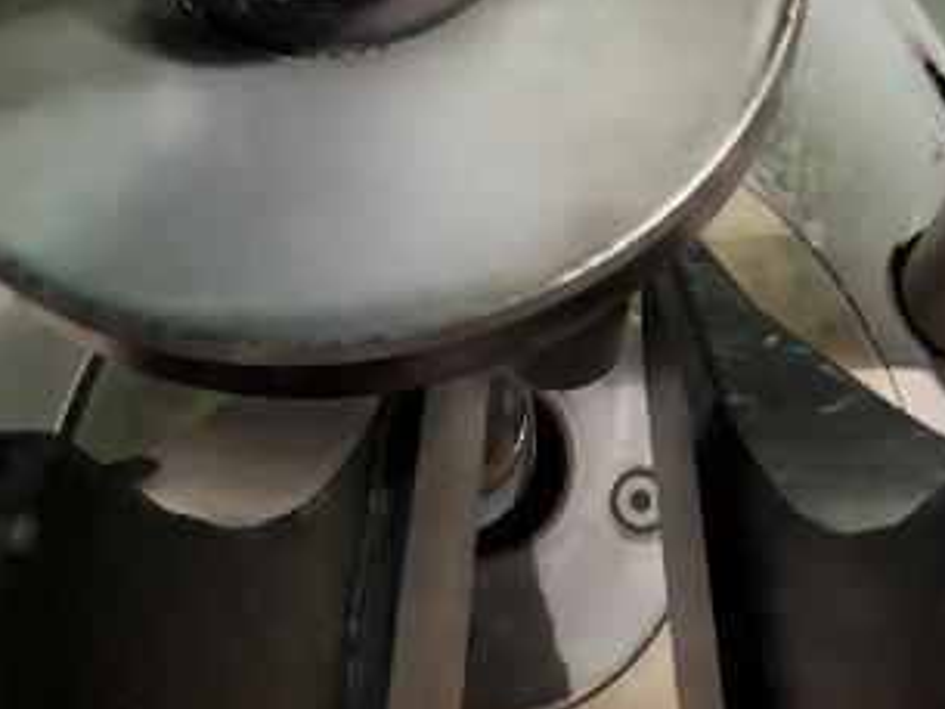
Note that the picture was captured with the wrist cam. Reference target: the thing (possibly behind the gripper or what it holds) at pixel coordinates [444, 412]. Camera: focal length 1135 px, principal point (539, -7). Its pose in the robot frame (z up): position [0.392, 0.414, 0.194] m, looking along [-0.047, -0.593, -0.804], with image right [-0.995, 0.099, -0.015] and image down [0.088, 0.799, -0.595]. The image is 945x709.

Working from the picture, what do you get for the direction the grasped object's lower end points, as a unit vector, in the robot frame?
[0.00, 0.13, -0.99]

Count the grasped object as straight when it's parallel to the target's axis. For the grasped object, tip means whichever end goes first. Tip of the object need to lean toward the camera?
No

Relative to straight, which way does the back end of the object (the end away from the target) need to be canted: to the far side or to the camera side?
Camera side
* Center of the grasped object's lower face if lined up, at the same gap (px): (438, 387)
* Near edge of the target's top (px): (453, 505)

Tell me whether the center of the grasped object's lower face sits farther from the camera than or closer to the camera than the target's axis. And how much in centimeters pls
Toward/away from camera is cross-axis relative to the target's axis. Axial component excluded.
Farther, 0.52 cm

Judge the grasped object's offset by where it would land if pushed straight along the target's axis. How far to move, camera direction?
5.2 mm toward the camera.

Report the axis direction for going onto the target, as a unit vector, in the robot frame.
[0.00, 0.00, -1.00]
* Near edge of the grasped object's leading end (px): (571, 393)
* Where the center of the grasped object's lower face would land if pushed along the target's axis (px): (560, 357)

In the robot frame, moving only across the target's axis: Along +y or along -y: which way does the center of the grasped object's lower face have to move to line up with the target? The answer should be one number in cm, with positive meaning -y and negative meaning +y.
-0.59
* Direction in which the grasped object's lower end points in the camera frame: [0.02, 0.69, 0.72]
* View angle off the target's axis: 17°
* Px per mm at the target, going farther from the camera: 7.3
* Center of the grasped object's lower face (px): (560, 330)
